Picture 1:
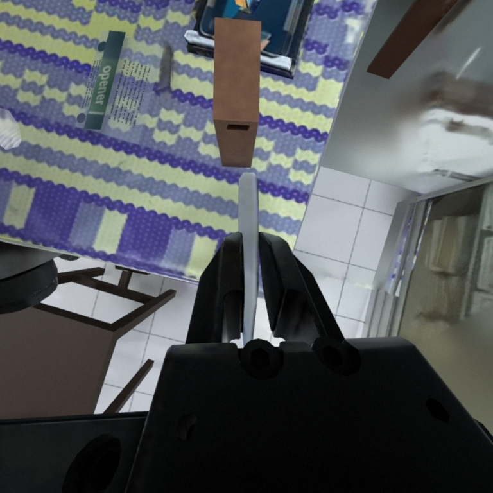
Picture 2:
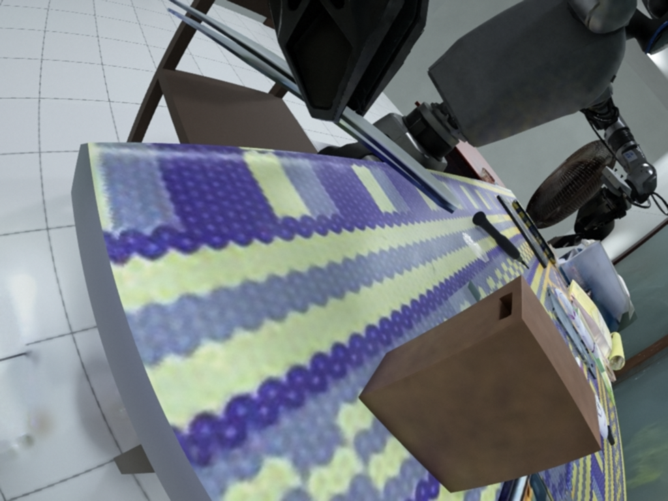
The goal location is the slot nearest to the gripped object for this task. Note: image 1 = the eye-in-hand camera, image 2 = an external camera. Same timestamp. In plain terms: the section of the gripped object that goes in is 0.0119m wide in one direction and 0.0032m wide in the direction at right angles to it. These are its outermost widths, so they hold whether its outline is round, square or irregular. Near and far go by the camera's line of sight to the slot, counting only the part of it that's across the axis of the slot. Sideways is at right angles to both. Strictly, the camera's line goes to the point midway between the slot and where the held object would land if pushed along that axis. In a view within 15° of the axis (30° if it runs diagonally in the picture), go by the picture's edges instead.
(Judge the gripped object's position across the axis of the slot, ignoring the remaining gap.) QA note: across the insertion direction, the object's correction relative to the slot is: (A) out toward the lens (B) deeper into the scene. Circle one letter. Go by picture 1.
B

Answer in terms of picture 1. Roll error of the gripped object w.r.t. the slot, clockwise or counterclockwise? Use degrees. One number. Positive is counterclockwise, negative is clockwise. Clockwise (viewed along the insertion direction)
2

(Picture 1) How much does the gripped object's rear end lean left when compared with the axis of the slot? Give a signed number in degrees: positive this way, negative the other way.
-1

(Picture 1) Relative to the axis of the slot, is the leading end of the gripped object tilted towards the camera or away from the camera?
Towards

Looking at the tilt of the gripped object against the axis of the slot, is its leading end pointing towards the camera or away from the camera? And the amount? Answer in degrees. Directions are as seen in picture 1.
9° towards

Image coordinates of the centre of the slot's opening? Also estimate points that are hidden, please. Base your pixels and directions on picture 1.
[238, 127]

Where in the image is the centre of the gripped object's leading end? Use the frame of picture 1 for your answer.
[248, 172]

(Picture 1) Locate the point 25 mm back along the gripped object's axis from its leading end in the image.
[248, 219]

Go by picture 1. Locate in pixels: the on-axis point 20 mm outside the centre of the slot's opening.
[237, 161]

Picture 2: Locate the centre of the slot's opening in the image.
[504, 306]

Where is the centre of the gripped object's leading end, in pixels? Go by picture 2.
[456, 208]

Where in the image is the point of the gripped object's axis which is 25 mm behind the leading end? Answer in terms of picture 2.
[373, 138]

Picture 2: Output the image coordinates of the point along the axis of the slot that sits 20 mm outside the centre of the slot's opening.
[461, 247]

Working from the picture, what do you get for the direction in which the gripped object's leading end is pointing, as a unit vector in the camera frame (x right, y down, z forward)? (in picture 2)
[0.74, 0.66, -0.12]

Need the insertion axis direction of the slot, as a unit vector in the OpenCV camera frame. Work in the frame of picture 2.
[0.64, 0.77, -0.05]

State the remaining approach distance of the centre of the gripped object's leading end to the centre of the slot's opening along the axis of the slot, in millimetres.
29 mm

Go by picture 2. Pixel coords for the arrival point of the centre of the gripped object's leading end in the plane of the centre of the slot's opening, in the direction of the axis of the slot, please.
[527, 304]

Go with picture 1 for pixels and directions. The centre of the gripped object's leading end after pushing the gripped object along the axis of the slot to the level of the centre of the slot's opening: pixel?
[249, 119]

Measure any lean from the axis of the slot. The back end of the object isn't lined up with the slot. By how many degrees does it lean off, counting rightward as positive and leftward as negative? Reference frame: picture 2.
-9°
